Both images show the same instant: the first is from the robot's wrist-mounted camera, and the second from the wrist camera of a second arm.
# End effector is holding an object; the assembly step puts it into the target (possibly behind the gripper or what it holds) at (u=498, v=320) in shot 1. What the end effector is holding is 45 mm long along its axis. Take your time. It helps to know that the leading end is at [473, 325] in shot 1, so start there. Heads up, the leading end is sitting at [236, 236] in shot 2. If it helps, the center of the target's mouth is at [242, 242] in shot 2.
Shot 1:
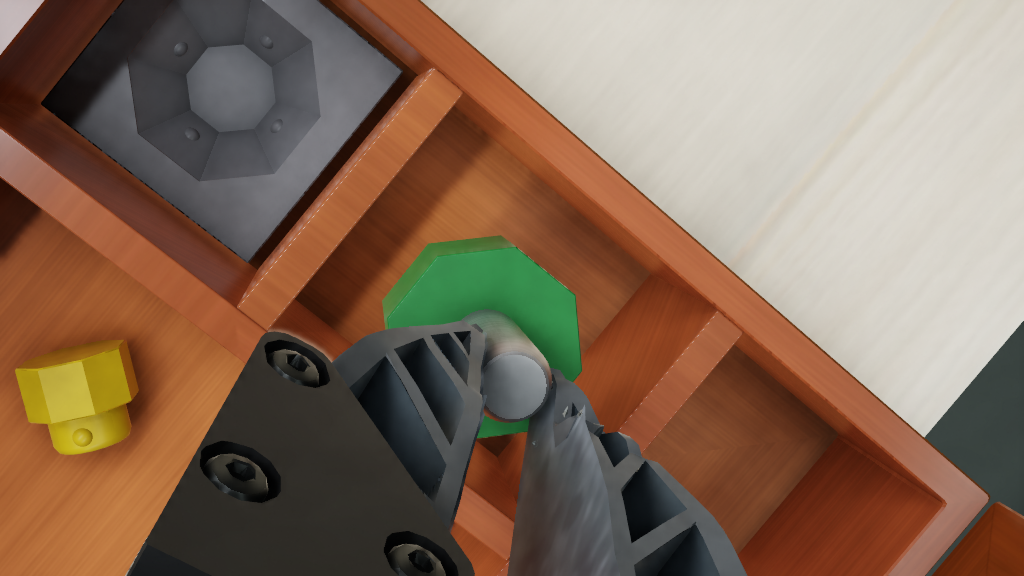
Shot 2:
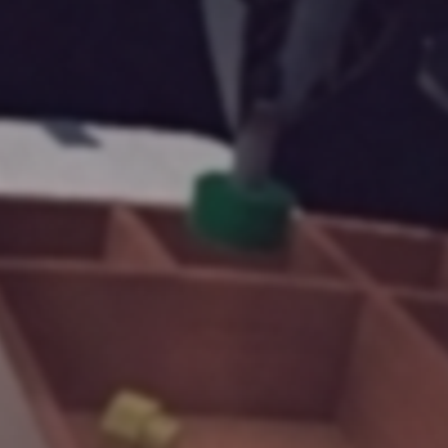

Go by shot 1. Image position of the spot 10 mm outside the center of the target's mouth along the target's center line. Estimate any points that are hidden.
[506, 331]
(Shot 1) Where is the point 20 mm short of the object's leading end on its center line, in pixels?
[488, 348]
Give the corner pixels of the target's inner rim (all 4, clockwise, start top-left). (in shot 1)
[464, 91], [719, 309], [530, 535], [266, 331]
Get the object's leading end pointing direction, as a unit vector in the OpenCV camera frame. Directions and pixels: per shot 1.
[-0.15, -0.15, 0.98]
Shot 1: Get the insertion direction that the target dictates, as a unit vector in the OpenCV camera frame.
[-0.14, -0.15, 0.98]
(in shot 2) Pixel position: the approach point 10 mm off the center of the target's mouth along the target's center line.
[247, 214]
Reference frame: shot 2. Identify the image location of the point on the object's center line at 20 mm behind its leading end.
[248, 177]
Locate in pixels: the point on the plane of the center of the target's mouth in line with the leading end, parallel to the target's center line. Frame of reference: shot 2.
[235, 245]
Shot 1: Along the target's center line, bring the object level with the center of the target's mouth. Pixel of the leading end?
[471, 321]
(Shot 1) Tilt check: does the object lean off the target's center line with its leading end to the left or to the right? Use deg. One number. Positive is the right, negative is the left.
-1
